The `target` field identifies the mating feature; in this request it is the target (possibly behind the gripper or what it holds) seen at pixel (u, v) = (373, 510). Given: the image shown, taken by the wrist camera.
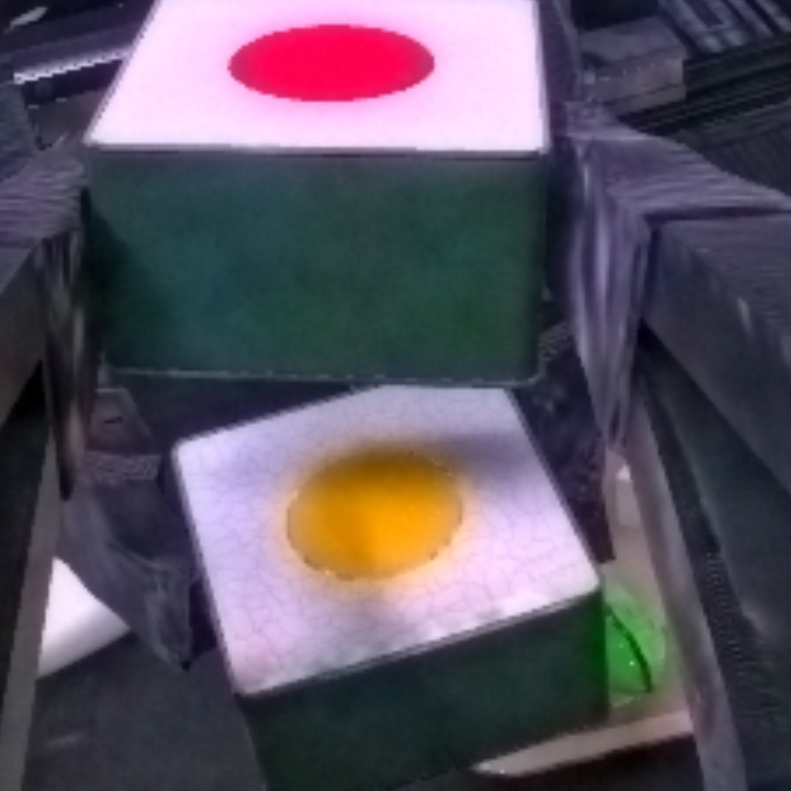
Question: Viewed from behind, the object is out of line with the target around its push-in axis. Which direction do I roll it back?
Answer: Counterclockwise
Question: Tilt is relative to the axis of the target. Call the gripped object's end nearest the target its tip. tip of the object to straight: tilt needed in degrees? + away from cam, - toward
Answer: +9.5°
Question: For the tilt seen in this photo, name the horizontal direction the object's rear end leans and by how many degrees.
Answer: Right, 8.5°
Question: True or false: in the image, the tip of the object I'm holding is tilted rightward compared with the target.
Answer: False
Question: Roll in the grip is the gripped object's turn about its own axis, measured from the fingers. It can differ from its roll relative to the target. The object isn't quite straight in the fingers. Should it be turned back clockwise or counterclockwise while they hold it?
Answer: It should be turned back counterclockwise, 6.5 degrees.
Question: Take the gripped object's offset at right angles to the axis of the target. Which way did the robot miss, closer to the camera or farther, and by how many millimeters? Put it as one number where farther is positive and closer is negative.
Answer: +3.7 mm
